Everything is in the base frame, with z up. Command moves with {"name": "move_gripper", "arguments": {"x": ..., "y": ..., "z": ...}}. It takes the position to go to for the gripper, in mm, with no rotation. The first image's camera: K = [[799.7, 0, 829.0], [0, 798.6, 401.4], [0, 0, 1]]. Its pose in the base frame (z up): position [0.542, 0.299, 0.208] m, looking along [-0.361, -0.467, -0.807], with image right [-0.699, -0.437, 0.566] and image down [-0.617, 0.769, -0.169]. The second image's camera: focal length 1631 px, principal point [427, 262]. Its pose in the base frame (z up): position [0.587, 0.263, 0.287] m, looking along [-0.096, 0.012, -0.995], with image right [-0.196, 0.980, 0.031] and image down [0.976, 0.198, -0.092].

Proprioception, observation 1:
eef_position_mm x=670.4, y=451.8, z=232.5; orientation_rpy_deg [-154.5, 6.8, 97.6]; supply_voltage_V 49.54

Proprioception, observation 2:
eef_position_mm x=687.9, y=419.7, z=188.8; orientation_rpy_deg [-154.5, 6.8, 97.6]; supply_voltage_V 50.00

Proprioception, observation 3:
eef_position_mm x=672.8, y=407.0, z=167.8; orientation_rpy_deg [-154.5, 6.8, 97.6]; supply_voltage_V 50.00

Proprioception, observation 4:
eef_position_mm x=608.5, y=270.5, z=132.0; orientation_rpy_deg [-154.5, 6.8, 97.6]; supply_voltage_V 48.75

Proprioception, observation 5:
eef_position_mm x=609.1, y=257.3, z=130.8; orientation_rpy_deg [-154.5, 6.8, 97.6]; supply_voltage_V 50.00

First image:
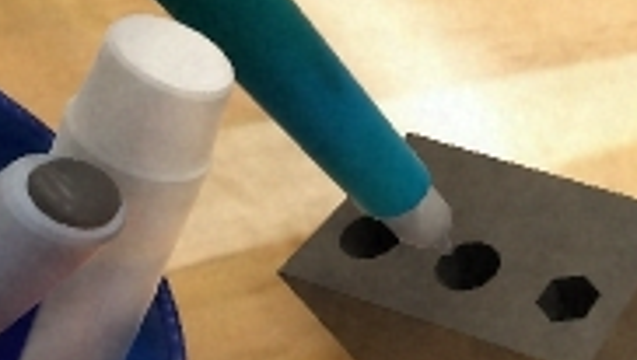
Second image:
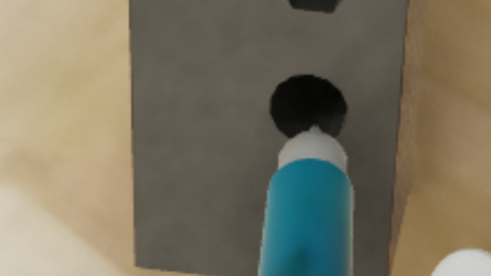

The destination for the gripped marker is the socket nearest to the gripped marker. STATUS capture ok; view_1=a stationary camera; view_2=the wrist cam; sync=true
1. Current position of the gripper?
x=609.1, y=257.3, z=130.8
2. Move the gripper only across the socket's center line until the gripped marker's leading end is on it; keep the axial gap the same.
{"name": "move_gripper", "arguments": {"x": 609.4, "y": 255.6, "z": 130.6}}
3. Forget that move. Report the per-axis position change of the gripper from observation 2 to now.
x=-78.8, y=-162.4, z=-58.0
